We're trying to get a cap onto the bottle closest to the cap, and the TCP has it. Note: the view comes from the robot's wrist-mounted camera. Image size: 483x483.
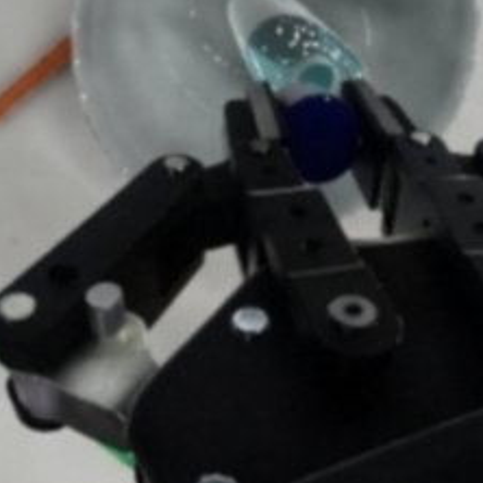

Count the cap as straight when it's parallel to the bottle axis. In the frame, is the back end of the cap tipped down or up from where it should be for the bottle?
up
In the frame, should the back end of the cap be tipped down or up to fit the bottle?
down
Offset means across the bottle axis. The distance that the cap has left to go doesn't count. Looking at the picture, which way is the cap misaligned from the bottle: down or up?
Down
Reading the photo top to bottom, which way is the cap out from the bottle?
Toward the bottom
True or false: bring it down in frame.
False
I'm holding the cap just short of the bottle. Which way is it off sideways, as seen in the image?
Left.
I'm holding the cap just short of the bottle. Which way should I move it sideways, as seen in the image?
Right.
